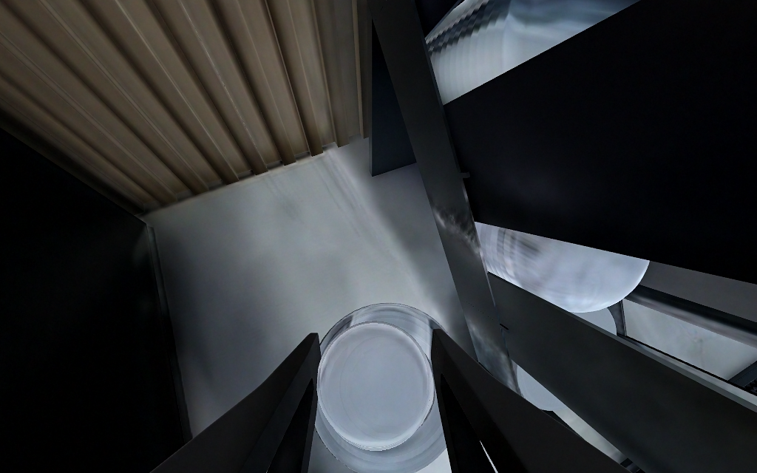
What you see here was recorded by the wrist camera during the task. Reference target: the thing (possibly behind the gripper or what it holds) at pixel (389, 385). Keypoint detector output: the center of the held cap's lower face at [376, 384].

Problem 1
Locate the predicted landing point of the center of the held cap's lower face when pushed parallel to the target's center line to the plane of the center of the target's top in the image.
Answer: [376, 384]
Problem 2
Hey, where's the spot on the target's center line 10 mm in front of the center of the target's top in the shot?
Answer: [391, 387]
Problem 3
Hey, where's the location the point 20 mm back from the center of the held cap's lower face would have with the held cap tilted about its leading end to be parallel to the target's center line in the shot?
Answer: [376, 387]
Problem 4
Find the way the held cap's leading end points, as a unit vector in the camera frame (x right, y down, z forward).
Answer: [-0.02, 0.56, 0.83]
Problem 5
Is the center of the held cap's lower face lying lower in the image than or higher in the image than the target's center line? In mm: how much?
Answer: higher, 0.6 mm
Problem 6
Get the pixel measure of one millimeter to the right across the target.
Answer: 2.4
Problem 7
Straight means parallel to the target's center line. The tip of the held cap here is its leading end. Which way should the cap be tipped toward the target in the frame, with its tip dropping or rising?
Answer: rising
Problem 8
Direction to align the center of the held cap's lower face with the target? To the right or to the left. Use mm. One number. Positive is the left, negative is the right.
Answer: -5.5
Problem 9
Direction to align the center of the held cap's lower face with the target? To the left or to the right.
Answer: right
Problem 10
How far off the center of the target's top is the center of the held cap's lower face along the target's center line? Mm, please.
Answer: Hard to tell when looking along the axis: about 2 to 16 mm. A look from the side would settle it.
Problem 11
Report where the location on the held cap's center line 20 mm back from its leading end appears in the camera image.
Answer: [377, 376]
